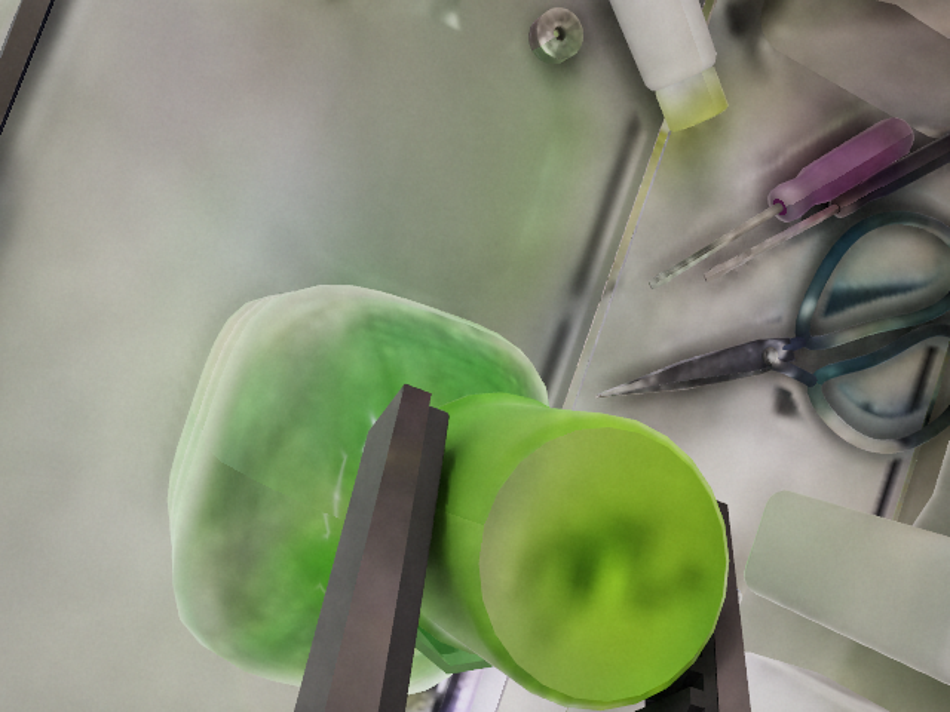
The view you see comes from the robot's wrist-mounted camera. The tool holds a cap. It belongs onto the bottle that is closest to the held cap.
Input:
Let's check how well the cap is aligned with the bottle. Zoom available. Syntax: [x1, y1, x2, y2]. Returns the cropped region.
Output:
[170, 122, 760, 712]
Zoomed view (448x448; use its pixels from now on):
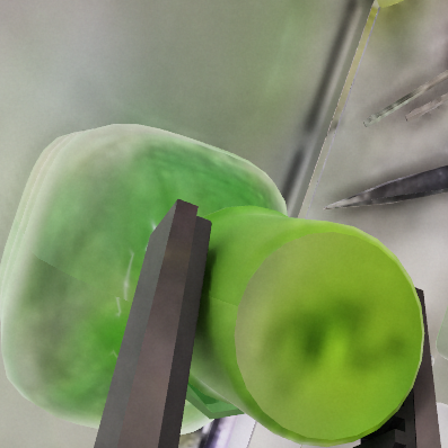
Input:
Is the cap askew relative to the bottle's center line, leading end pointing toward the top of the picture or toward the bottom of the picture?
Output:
Down
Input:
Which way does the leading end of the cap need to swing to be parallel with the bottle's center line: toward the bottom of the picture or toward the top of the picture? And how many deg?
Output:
Up, 8°
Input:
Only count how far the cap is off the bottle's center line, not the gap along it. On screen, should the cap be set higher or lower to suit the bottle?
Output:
lower
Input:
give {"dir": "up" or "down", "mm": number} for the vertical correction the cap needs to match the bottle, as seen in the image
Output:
{"dir": "down", "mm": 16.7}
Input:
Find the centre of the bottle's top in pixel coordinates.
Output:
[234, 352]
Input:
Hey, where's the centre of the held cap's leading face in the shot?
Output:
[247, 302]
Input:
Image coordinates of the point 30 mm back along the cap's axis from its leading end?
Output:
[317, 316]
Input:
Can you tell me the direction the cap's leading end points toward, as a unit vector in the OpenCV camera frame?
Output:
[-0.33, 0.09, 0.94]
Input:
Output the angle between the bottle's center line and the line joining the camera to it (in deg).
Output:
26°
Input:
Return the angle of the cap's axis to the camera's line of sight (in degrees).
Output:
21°
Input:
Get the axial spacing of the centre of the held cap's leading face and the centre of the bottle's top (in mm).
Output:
21.9 mm
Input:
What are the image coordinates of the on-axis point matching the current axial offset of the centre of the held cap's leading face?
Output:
[272, 384]
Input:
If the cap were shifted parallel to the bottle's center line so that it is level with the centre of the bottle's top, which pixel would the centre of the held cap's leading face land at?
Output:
[211, 280]
